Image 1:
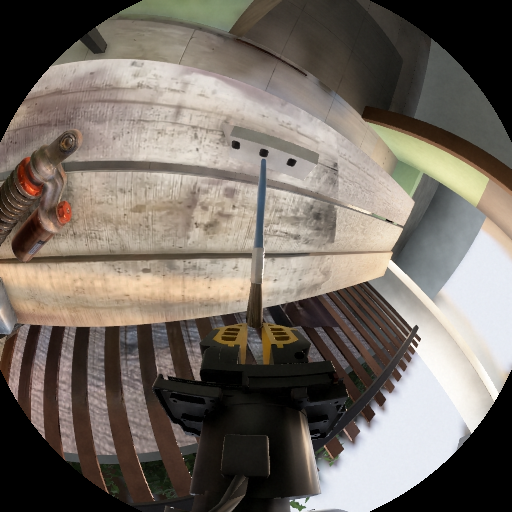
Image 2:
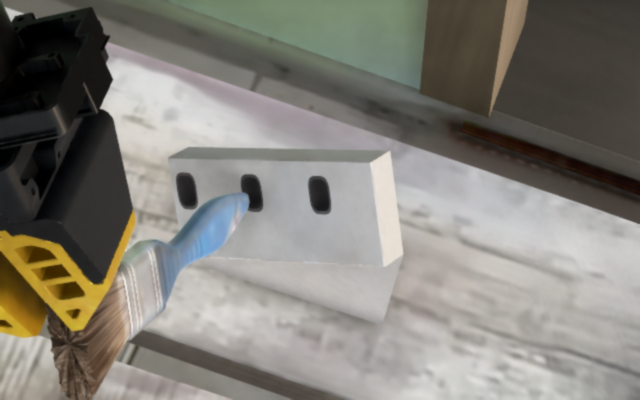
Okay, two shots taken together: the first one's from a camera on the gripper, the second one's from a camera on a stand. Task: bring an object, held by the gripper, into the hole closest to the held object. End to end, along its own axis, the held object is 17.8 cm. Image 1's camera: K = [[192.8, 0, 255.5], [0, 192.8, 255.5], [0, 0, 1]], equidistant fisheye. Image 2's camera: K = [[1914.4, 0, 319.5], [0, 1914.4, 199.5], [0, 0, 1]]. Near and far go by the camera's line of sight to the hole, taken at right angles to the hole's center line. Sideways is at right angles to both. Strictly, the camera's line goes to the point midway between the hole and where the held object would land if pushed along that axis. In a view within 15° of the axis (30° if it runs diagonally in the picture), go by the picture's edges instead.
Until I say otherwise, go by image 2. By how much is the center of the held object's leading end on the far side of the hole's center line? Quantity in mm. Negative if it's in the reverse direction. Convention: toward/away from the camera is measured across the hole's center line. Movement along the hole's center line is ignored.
-1.9
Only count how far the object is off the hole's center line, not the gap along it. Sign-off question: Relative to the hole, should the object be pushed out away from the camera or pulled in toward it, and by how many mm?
Out away from the camera, 1.9 mm
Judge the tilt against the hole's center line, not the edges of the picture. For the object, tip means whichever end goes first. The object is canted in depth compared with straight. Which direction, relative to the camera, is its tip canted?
Away from the camera
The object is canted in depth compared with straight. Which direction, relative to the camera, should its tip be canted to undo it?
Toward the camera
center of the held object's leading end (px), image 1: (263, 158)
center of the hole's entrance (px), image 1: (263, 153)
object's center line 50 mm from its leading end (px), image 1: (261, 198)
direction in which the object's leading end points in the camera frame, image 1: [0.06, -0.99, 0.10]
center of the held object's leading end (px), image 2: (245, 198)
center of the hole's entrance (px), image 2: (251, 193)
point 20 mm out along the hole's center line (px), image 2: (226, 207)
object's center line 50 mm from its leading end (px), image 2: (202, 233)
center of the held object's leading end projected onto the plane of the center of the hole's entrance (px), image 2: (255, 192)
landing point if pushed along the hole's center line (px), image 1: (265, 153)
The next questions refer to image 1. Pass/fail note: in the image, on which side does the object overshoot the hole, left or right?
Right
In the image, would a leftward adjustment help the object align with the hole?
Yes
